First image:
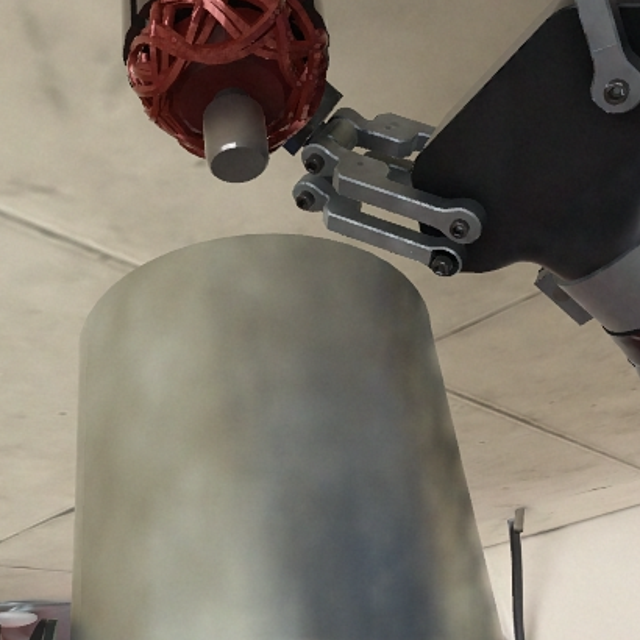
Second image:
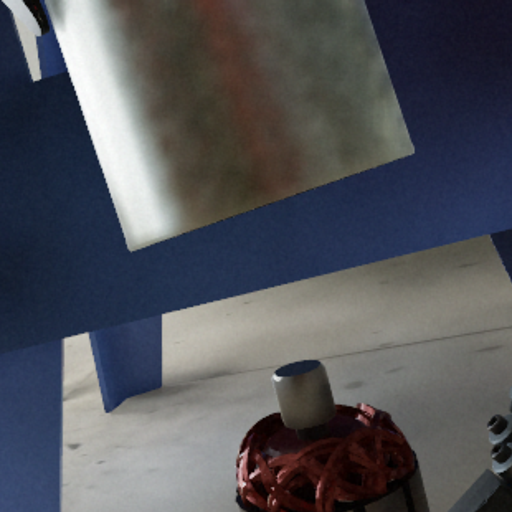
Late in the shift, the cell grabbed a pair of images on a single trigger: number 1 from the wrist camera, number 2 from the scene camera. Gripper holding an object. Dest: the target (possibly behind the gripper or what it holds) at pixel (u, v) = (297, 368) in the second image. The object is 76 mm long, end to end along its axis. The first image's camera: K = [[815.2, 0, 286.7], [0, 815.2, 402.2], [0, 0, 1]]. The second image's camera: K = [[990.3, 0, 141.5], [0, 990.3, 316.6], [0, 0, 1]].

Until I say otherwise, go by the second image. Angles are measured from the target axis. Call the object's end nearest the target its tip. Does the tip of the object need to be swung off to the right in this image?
No.
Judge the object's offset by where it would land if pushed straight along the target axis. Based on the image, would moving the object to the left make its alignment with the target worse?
No
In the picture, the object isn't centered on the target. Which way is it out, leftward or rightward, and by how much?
Rightward, 3 mm
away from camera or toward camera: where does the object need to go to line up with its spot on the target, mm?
away from camera, 4 mm
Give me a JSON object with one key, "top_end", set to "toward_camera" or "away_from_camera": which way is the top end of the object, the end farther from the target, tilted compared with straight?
{"top_end": "away_from_camera"}
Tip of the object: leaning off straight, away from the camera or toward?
Toward
